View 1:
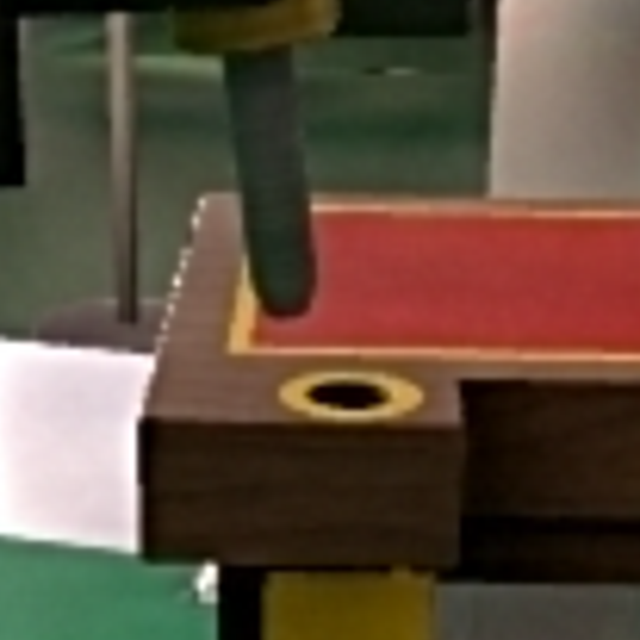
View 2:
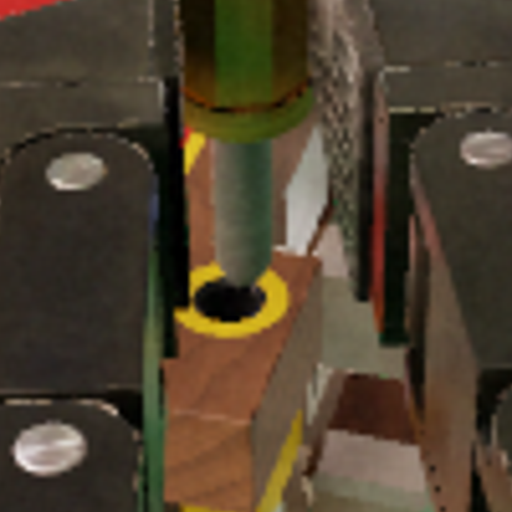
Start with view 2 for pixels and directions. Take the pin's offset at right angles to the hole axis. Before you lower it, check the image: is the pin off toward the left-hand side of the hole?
No

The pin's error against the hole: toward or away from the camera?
Toward

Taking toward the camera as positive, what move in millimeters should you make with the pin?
-6.7 mm

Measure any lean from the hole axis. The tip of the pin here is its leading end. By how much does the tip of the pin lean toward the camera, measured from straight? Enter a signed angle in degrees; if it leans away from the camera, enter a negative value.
-8°

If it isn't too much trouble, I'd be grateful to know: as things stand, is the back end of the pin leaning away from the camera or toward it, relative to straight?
Toward
